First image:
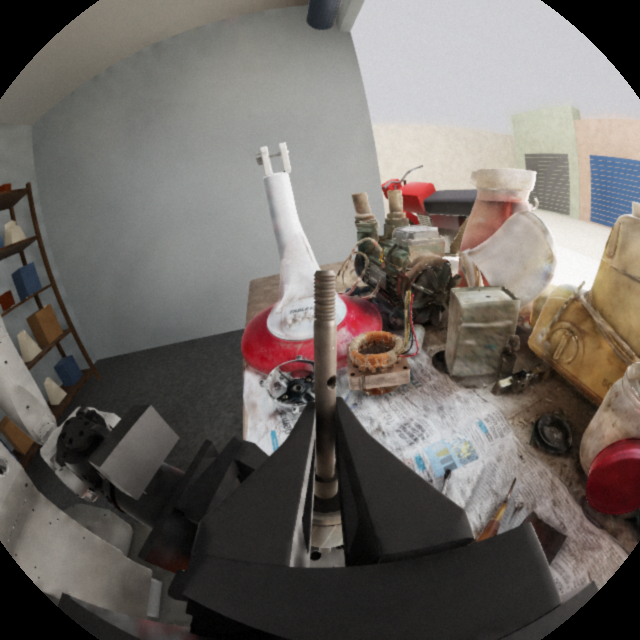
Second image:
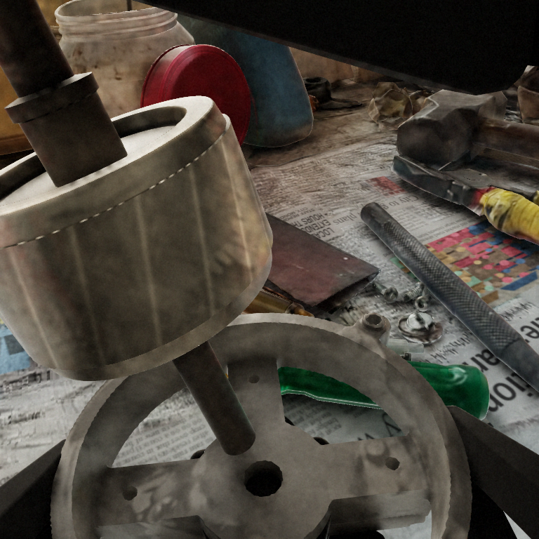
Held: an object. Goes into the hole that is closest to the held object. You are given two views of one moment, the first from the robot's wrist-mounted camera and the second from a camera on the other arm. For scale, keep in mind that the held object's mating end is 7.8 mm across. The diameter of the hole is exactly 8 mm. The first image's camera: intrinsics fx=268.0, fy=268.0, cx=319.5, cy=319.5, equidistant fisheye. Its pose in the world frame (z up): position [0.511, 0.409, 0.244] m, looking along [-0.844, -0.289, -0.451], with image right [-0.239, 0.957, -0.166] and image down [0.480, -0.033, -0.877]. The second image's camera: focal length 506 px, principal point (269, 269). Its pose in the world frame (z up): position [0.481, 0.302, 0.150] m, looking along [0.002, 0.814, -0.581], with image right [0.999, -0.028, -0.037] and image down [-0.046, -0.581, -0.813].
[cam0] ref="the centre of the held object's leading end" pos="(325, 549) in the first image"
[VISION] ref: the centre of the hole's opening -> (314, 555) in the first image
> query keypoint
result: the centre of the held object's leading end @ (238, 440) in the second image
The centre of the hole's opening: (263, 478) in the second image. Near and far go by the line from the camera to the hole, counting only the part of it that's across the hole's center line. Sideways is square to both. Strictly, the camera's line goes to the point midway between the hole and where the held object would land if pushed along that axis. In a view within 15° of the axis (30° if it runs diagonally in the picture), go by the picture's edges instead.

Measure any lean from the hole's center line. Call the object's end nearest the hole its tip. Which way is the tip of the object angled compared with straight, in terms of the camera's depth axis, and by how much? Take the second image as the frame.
Toward the camera, 6.5°
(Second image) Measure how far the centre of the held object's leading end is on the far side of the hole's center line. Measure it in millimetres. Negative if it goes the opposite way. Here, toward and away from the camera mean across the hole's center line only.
6.8
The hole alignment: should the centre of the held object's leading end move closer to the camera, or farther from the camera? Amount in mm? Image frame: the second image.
Closer, 6.8 mm
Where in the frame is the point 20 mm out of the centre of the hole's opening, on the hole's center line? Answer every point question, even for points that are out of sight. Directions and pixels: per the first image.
(308, 548)
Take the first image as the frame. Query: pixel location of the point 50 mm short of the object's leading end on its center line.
(325, 507)
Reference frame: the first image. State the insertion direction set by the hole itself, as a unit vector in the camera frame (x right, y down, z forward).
[0.17, 0.88, 0.45]
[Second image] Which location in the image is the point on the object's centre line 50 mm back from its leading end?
(135, 249)
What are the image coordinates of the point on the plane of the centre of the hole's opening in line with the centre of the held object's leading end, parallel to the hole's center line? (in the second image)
(240, 452)
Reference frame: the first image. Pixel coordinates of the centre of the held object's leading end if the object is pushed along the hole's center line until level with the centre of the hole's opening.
(326, 550)
